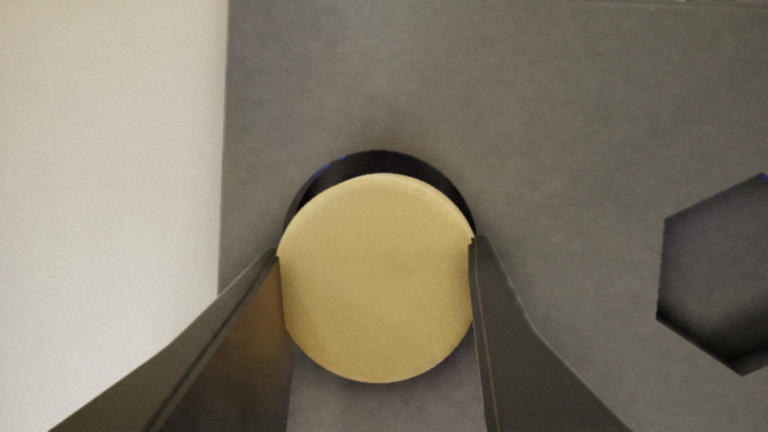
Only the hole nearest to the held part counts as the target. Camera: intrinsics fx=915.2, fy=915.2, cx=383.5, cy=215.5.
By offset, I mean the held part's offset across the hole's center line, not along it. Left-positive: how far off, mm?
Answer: -1.1 mm
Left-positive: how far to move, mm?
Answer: 1.1 mm
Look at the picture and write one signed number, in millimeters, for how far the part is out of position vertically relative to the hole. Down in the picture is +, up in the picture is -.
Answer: +3.1 mm
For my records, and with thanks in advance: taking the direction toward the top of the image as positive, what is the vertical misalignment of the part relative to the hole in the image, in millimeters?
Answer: -3.1 mm
